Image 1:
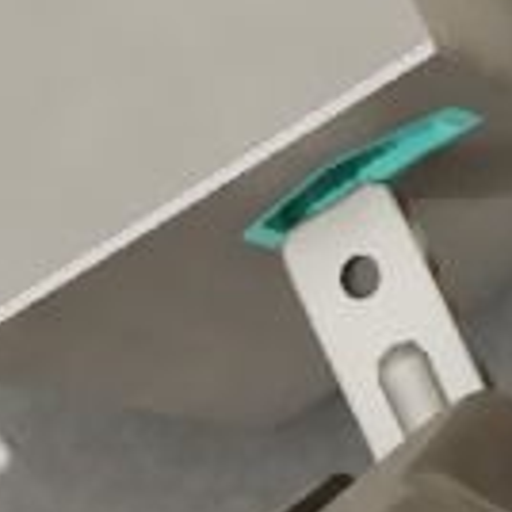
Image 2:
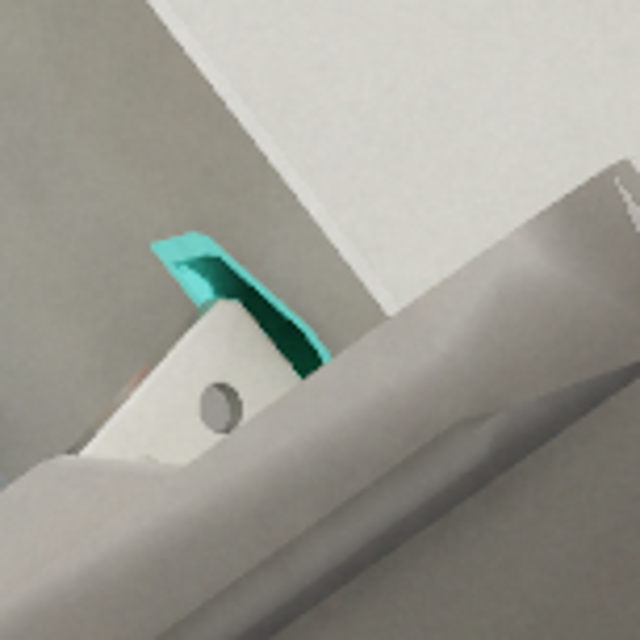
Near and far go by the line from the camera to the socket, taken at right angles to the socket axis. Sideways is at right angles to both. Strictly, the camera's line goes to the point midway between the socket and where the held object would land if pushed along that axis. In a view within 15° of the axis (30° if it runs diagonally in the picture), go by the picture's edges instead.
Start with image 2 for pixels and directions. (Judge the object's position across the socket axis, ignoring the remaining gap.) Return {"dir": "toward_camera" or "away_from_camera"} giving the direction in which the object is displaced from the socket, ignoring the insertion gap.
{"dir": "toward_camera"}
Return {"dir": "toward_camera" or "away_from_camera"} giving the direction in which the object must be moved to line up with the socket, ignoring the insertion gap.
{"dir": "away_from_camera"}
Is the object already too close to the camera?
Yes
